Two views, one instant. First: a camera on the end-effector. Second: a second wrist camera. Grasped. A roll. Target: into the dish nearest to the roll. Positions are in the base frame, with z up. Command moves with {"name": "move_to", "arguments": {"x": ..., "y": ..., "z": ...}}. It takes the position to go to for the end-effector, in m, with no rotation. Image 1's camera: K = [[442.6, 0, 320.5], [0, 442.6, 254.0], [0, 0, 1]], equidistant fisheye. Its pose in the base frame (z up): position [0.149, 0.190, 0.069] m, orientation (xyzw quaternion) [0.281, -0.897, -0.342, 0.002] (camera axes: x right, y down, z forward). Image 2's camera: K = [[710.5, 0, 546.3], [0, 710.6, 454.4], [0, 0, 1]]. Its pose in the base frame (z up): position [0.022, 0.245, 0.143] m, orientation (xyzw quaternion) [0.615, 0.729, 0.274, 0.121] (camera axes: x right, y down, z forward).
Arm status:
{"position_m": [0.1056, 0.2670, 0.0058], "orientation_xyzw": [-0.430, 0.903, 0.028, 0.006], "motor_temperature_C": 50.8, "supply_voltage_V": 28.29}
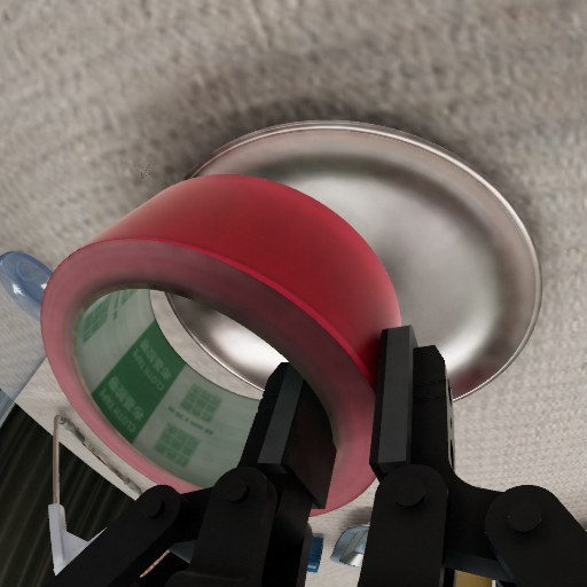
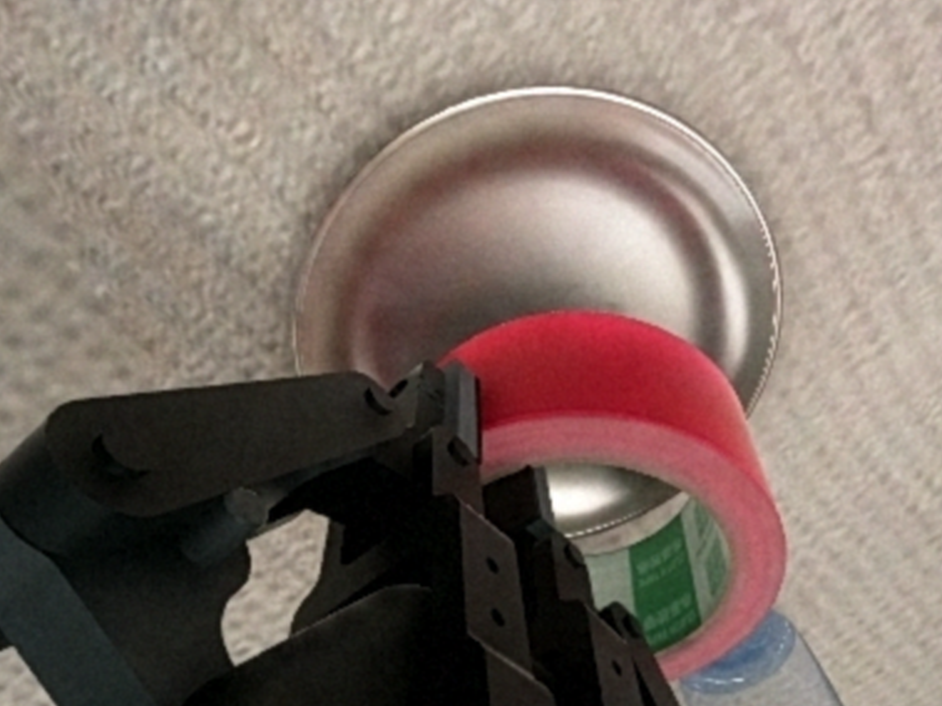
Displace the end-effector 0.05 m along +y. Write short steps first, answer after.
Now at [0.1056, 0.2670, 0.0058]
Move by [0.0000, 0.0500, 0.0000]
x: 0.1056 + 0.0000 = 0.1056
y: 0.2670 + 0.0500 = 0.3170
z: 0.0058 + 0.0000 = 0.0058
Answer: {"name": "move_to", "arguments": {"x": 0.1056, "y": 0.3170, "z": 0.0058}}
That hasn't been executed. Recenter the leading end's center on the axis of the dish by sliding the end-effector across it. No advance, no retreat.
{"name": "move_to", "arguments": {"x": 0.0783, "y": 0.2554, "z": 0.0058}}
